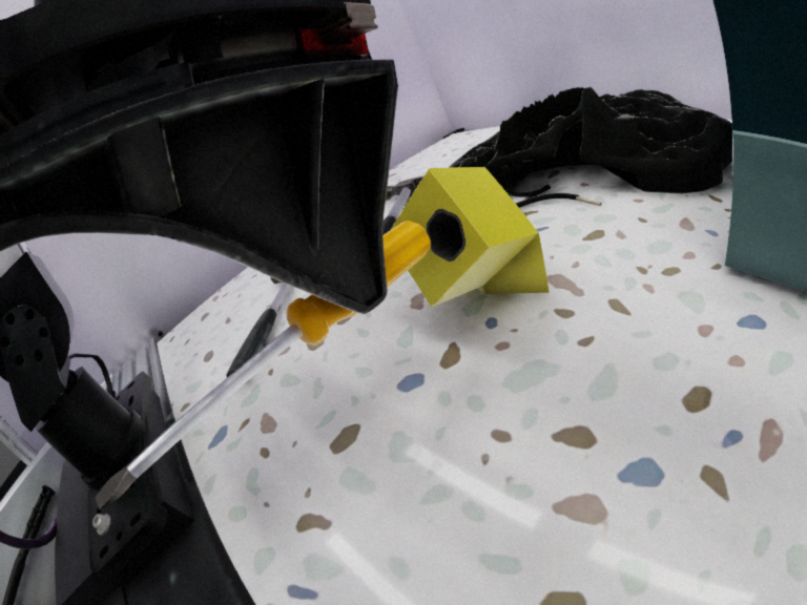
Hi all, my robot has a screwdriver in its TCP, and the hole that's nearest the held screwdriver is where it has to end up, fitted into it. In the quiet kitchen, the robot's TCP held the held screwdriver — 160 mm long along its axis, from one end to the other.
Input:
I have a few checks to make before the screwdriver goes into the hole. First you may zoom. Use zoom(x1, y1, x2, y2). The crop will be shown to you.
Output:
zoom(230, 160, 480, 410)
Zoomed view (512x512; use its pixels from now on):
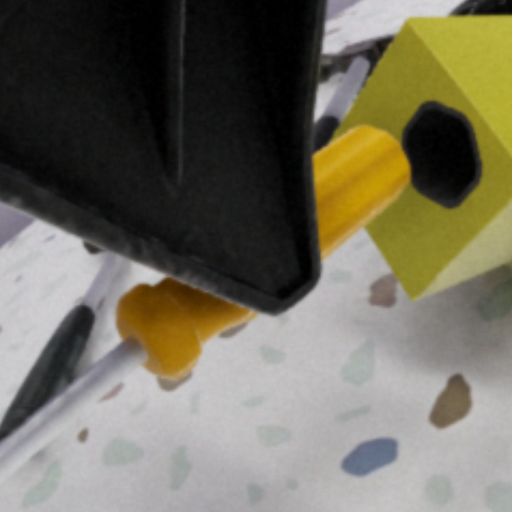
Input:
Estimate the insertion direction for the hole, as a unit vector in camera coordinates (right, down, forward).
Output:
[0.75, -0.28, 0.59]
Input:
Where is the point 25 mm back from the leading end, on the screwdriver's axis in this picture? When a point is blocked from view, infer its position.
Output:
(305, 216)
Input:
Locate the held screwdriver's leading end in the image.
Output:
(381, 158)
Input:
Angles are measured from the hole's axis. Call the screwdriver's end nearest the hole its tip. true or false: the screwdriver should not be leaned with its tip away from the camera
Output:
true
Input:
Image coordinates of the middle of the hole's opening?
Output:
(440, 154)
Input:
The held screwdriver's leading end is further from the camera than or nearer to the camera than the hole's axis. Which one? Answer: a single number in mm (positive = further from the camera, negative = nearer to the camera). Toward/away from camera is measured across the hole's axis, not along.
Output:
+0.5
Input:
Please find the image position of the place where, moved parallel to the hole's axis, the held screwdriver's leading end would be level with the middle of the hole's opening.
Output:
(436, 146)
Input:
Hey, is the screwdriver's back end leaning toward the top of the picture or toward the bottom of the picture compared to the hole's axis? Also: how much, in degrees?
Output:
17.8° down
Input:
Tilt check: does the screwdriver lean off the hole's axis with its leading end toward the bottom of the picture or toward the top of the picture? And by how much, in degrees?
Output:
17.8° up
